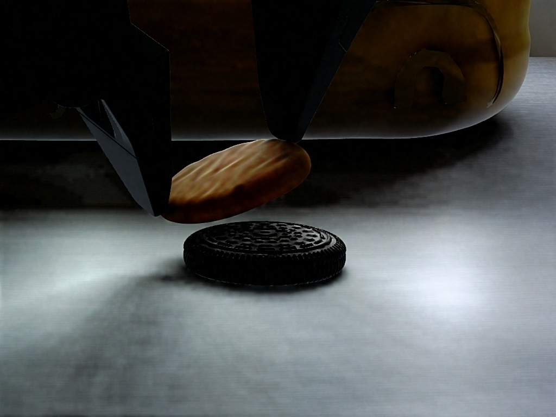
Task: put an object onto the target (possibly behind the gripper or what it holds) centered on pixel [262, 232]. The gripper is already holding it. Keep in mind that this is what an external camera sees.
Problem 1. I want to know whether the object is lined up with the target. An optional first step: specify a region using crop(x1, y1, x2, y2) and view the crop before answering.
crop(70, 40, 400, 370)
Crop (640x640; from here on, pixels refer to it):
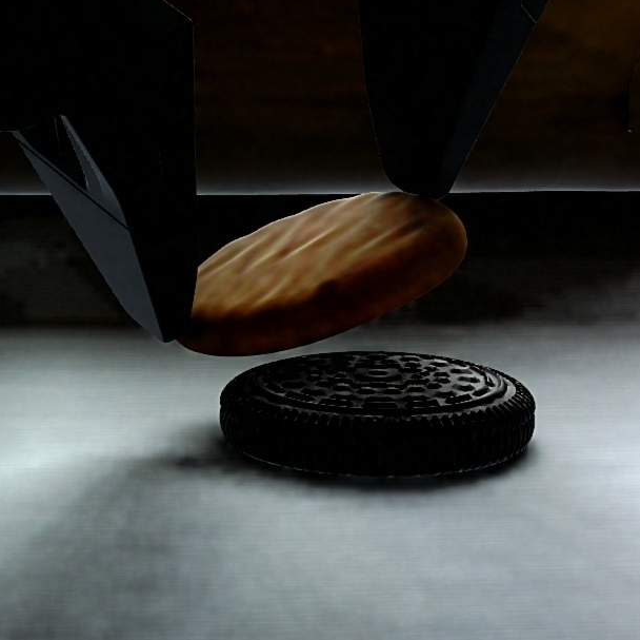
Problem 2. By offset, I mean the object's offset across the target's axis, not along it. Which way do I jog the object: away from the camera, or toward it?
toward
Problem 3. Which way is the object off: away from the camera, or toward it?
away
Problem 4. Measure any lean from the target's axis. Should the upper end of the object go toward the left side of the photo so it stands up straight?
No
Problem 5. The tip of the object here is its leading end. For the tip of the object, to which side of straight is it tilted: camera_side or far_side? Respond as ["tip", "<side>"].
["tip", "far_side"]
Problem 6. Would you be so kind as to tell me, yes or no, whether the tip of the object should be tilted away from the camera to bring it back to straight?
No
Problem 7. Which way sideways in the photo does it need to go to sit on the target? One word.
right
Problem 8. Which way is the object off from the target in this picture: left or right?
left
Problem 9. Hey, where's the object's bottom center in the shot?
(326, 293)
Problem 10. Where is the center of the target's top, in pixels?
(374, 374)
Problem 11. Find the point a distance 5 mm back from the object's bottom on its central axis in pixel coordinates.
(314, 261)
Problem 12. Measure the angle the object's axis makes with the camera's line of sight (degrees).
72
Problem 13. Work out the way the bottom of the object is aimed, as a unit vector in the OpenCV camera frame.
[0.31, 0.89, 0.32]
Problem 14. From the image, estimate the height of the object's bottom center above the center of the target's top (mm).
9.1
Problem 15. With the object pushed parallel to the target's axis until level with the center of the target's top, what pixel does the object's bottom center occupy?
(325, 356)
